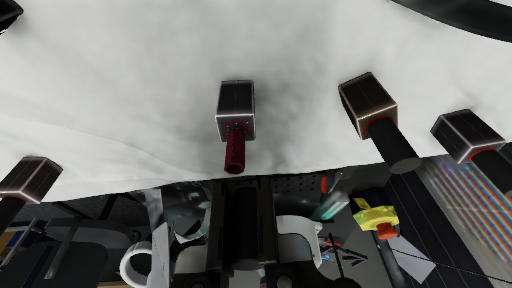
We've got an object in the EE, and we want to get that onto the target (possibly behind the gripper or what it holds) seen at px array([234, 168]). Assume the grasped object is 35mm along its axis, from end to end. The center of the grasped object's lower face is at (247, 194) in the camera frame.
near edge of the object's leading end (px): (248, 186)
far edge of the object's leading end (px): (247, 202)
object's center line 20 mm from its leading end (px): (248, 231)
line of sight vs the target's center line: 55°
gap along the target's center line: 15 mm
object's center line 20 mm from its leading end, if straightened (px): (248, 232)
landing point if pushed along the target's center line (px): (247, 171)
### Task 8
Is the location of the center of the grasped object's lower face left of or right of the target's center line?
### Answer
right
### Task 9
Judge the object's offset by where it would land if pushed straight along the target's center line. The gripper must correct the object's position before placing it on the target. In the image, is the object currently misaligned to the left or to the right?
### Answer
To the right
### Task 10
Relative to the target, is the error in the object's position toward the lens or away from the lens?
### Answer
Away from the lens
